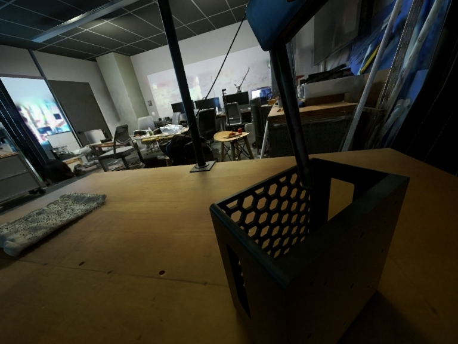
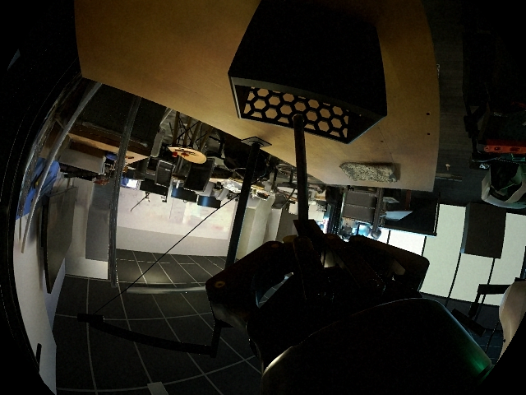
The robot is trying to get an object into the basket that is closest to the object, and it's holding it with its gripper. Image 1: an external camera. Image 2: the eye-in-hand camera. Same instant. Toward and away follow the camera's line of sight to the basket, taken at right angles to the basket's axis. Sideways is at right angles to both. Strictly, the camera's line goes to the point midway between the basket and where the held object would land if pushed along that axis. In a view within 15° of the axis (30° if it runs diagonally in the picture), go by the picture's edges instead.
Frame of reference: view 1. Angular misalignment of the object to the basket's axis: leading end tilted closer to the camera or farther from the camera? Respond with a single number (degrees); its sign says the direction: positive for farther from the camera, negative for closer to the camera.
10

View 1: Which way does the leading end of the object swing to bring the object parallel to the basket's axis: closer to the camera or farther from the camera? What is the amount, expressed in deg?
closer, 10 deg

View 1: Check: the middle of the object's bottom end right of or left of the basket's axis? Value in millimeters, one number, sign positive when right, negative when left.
3.9

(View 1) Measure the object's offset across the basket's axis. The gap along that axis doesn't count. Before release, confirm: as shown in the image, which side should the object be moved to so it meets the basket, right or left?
Left

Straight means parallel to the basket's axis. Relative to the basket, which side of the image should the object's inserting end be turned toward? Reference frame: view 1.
Left
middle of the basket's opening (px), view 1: (302, 189)
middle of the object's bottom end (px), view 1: (308, 185)
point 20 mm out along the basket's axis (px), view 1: (303, 165)
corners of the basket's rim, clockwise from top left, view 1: (216, 204), (314, 158), (390, 173), (275, 261)
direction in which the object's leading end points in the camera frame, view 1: [0.38, 0.81, 0.44]
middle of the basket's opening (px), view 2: (301, 116)
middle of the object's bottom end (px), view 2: (297, 116)
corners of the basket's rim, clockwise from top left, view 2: (234, 84), (376, 120), (347, 143), (240, 118)
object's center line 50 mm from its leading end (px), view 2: (301, 168)
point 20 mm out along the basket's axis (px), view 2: (298, 134)
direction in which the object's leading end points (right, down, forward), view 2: [-0.03, -1.00, 0.02]
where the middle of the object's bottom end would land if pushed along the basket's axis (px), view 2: (298, 114)
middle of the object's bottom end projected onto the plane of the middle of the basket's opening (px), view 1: (308, 188)
